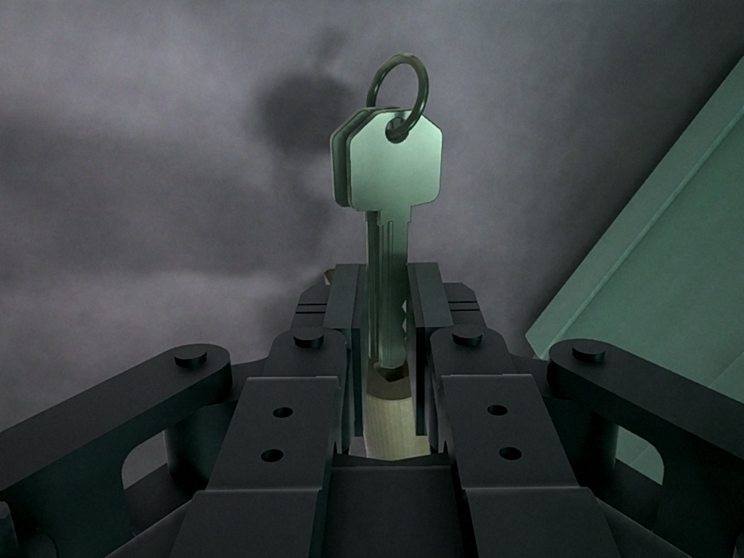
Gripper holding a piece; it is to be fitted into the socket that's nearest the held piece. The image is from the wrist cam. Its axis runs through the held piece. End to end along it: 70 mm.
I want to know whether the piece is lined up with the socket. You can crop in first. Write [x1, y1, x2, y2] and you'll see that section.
[300, 270, 500, 470]
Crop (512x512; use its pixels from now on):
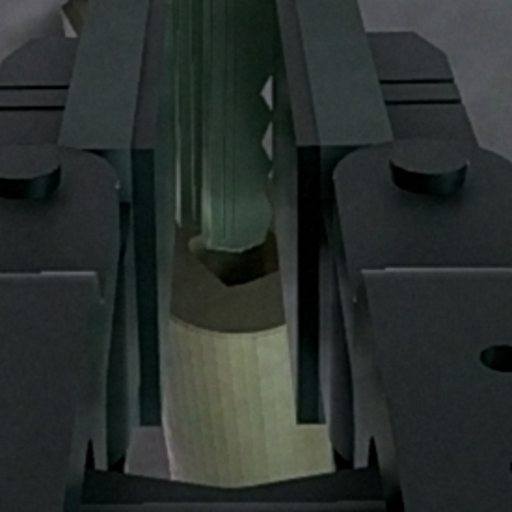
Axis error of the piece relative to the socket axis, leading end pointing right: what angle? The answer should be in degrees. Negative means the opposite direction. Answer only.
-5
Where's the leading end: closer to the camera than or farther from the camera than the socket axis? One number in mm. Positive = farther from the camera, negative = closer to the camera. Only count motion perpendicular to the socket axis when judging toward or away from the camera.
+0.2
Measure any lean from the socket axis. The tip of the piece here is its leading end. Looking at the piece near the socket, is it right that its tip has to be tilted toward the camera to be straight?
No
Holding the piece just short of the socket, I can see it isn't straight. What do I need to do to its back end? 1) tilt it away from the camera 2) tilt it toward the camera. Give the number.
2
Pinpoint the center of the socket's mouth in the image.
[241, 251]
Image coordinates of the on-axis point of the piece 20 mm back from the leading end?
[220, 44]
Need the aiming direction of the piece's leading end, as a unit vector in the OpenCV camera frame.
[0.01, 0.89, 0.45]
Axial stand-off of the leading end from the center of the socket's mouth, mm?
2.1 mm
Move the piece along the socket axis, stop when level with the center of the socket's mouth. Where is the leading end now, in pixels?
[222, 252]
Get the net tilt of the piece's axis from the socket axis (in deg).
16°
